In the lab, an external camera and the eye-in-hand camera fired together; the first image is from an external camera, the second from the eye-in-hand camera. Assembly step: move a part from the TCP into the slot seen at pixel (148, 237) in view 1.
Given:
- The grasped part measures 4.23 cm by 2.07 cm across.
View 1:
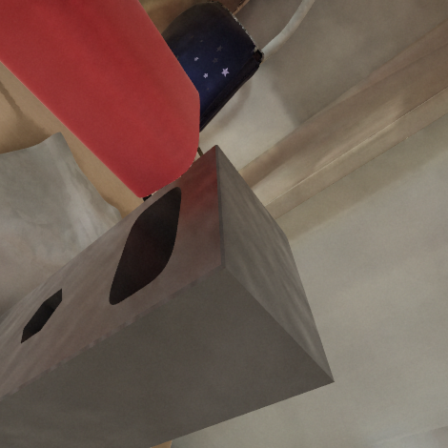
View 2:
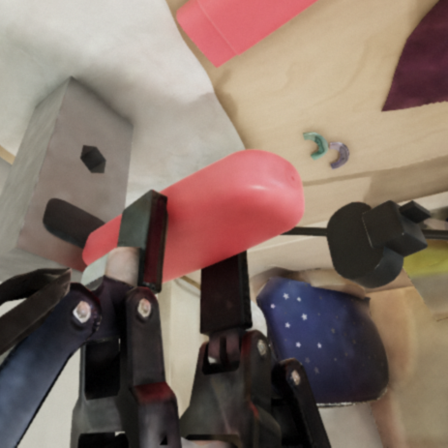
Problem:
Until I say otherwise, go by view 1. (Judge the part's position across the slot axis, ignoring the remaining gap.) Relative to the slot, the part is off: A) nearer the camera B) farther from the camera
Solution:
B
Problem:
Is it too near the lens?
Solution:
No
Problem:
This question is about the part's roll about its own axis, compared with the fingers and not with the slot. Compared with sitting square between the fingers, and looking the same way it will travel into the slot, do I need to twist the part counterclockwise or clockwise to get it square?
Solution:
counterclockwise
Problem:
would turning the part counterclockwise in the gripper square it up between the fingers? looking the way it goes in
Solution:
yes
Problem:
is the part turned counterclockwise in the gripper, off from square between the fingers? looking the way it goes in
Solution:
no
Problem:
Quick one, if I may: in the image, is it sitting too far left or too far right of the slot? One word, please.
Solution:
right
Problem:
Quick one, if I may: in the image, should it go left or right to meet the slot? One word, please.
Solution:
left
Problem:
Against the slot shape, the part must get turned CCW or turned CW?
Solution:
CCW
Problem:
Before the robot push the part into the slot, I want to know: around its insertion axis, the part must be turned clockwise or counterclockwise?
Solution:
Counterclockwise
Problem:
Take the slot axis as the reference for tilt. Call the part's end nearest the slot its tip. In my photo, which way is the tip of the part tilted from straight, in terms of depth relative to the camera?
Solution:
Away from the camera
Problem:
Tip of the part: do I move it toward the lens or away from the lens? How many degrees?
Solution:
Toward the lens, 12°
